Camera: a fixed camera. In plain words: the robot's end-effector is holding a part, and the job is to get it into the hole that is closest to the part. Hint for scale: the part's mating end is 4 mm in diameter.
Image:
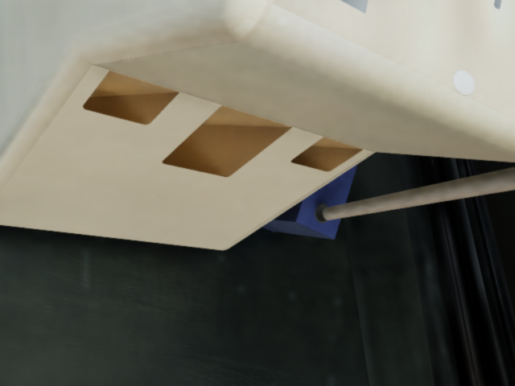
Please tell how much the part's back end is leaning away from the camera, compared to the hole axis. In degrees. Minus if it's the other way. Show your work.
If it were straight, the part would be seen about 40° from end-on
It's seen about 47° from end-on
Its back end leans 47 - 40 = 7° away from the camera, so its leading end points towards the camera
Answer: +7
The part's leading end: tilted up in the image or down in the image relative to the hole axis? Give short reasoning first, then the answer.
Leading end at (325, 214)
50 mm back along its center line: (493, 182)
If it were straight, that would be at (480, 226)
The difference has a component of 46.2 px up in the image
At about 4.75 px/mm, that's 46.2 / 4.75 = 9.7 mm
Its back end leans asin(9.7 / 50) = 11° that way, so its leading end points down in the image
Answer: down
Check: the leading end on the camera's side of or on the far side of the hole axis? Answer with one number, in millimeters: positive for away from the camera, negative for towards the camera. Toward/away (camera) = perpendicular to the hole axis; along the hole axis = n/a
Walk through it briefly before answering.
Leading end at (325, 214), hole at (322, 213)
Gap along the axis ≈ 4.7 mm
Pushed straight in, it lands at (314, 213)
Its miss has a component of 7.7 px towards the camera
Scale that way ≈ 2.69 px/mm
Offset = 7.7 / 2.69 = 2.9 mm
Answer: -2.9
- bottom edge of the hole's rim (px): (322, 221)
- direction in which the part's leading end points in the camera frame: [-0.63, 0.17, 0.76]
